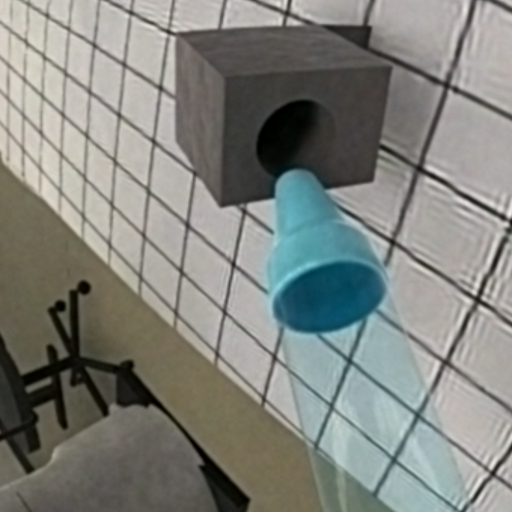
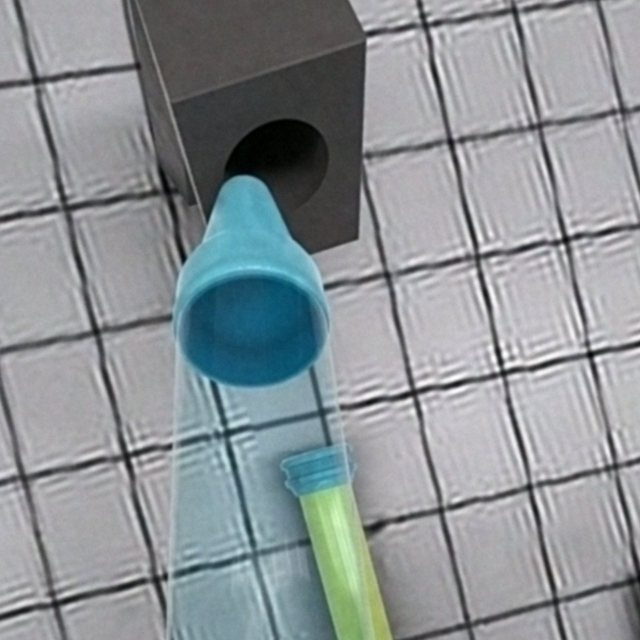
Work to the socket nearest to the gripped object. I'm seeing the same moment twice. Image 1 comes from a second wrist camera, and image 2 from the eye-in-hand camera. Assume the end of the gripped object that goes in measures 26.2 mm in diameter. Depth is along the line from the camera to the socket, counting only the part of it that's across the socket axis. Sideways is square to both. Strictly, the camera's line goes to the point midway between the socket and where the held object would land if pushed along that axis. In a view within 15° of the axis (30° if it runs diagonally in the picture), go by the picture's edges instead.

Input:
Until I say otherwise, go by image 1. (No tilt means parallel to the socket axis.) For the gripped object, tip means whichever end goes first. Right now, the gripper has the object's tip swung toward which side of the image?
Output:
Right
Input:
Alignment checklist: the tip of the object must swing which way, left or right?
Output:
left
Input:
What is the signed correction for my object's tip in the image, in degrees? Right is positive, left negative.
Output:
-16.9°
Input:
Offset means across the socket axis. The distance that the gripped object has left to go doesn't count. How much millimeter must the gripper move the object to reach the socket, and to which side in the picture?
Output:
10 mm to the right
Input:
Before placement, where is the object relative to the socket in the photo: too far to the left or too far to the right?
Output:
It's too far to the left.
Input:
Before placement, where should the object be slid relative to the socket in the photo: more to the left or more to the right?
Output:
It should be slid more to the right.
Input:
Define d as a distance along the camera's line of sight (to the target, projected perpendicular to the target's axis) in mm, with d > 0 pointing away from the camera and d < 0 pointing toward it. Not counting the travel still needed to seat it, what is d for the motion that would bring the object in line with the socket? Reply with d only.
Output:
-5
